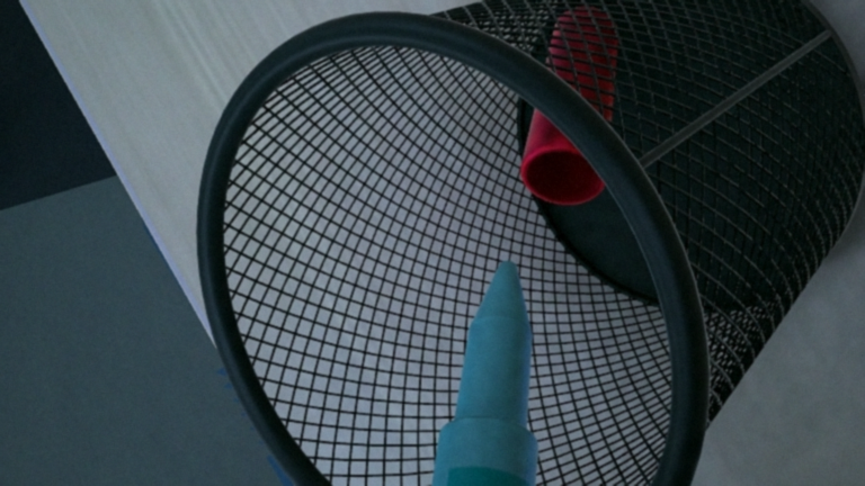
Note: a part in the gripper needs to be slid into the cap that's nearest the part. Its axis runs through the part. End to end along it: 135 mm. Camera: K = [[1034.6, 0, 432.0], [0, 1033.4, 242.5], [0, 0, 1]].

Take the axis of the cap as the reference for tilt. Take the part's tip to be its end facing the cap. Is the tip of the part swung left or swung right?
It's swung left.

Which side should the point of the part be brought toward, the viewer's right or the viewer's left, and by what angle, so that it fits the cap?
The viewer's right, 4°

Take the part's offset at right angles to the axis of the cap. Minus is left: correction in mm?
7 mm

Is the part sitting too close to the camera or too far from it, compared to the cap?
Too far
